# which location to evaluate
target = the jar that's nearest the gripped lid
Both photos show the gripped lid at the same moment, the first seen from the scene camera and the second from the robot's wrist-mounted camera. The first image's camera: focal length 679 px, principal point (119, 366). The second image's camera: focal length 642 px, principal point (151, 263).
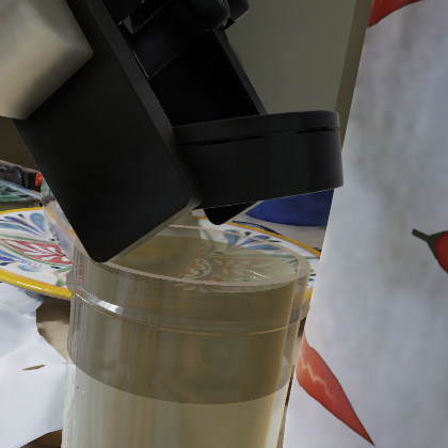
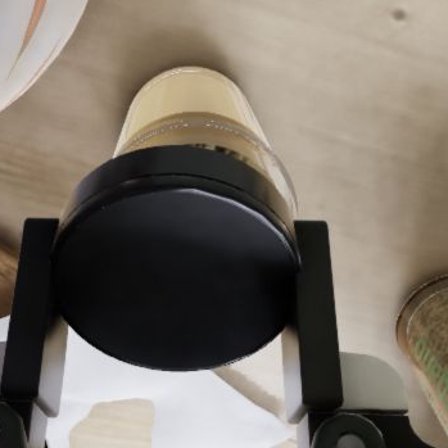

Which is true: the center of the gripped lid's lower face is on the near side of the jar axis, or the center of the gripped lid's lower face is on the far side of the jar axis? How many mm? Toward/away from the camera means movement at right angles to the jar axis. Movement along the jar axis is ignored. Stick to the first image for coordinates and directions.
far side, 4 mm

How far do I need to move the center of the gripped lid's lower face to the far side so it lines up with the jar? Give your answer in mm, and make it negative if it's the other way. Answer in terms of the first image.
-4

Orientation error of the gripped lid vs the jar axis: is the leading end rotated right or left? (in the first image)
right

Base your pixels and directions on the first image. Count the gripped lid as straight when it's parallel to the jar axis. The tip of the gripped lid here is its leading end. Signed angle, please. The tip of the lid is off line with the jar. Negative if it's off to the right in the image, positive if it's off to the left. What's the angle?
-13°

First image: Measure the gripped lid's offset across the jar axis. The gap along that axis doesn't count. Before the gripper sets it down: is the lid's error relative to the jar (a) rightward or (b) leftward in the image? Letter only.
a

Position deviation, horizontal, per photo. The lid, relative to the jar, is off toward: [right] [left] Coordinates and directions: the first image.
Right

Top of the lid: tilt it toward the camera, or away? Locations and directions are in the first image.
Toward
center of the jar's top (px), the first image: (191, 250)
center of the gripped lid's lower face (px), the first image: (206, 203)
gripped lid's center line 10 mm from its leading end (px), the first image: (201, 149)
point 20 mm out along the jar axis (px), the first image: (205, 142)
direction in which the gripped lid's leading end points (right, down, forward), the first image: [0.13, 0.96, 0.25]
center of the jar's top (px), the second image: (195, 234)
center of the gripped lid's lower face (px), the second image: (176, 249)
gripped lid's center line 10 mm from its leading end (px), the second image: (174, 280)
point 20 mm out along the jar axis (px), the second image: (197, 273)
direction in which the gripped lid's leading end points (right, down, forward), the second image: [0.07, -0.65, 0.76]
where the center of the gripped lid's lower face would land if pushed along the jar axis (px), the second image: (176, 233)
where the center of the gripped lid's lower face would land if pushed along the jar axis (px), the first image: (201, 246)
